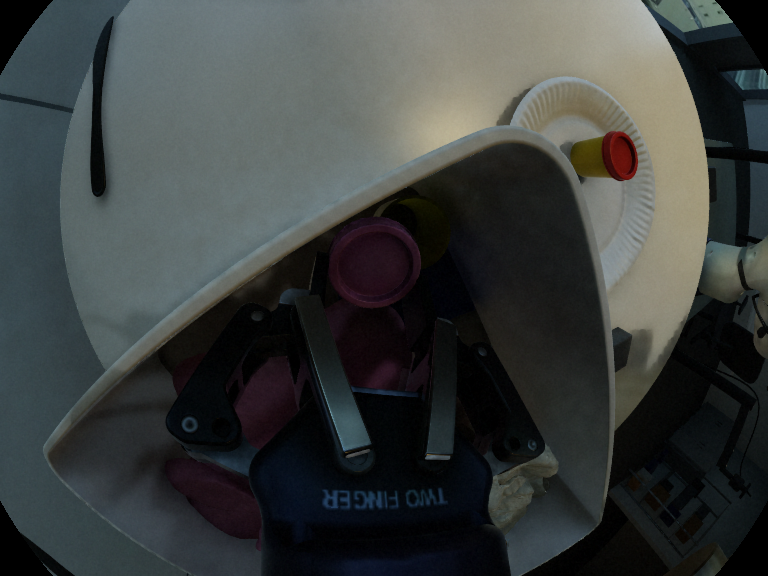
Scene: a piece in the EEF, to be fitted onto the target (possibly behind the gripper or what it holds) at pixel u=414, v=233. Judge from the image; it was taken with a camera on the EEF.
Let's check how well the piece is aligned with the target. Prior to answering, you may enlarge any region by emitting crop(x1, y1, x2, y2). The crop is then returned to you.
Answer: crop(230, 110, 510, 390)
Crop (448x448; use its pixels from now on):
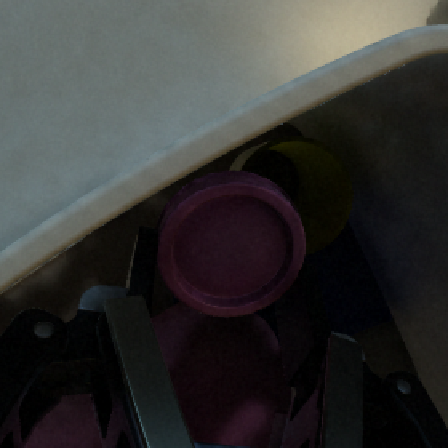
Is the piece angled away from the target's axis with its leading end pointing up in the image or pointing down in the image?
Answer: Up
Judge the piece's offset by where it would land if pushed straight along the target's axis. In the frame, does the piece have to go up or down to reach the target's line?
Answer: It has to go up in the frame.
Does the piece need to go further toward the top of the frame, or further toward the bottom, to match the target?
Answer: Further toward the top
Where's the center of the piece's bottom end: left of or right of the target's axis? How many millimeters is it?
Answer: Left, 26.1 mm
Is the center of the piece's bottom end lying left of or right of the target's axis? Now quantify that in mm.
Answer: Left, 26.1 mm
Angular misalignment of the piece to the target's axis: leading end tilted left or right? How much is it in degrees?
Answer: 0°
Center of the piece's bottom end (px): (229, 242)
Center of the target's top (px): (295, 197)
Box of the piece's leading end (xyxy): [153, 170, 301, 306]
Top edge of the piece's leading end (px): (230, 169)
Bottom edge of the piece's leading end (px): (227, 306)
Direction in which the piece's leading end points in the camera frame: [-0.16, -0.48, 0.86]
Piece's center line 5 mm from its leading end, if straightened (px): (231, 245)
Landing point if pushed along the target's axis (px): (223, 233)
